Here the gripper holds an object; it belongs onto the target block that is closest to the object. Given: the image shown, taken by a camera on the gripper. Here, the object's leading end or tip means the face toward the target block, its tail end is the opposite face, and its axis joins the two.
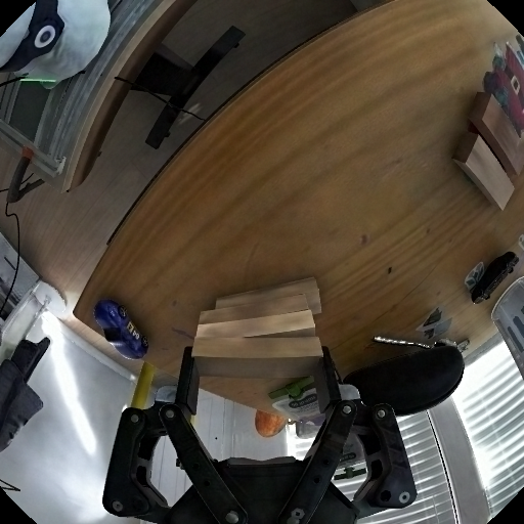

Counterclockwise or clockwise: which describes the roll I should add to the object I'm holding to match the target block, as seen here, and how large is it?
Counterclockwise, 12°.

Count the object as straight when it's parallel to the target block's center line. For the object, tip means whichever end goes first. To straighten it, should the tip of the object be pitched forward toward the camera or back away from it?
The tip should be pitched forward toward the camera.
